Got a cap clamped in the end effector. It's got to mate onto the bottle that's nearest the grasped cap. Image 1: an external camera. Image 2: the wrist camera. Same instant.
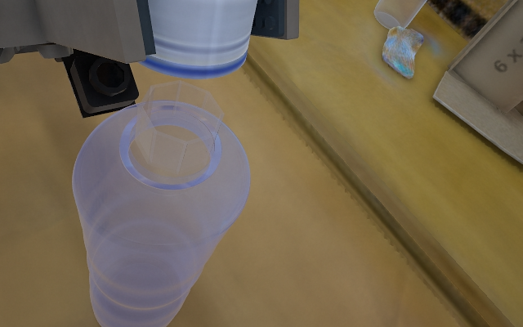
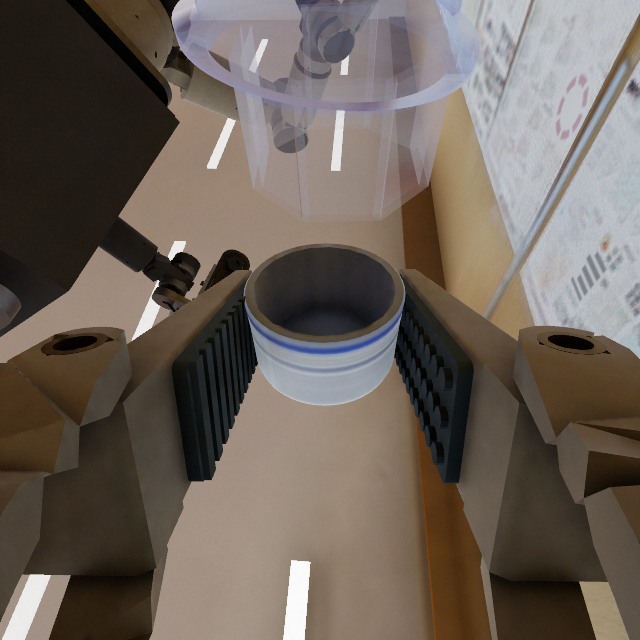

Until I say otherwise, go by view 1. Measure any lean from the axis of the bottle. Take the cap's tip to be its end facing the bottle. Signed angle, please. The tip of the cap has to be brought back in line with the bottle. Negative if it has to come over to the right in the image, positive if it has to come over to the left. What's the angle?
6°
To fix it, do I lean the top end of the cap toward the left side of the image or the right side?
Right side
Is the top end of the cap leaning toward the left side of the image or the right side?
Left side
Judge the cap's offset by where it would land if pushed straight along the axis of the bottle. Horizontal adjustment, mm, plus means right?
3.7 mm
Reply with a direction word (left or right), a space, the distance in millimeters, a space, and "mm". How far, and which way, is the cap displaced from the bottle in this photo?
left 3.7 mm
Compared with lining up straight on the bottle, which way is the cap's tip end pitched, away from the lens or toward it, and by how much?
Toward the lens, 8°
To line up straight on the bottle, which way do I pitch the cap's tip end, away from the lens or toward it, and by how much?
Away from the lens, 8°
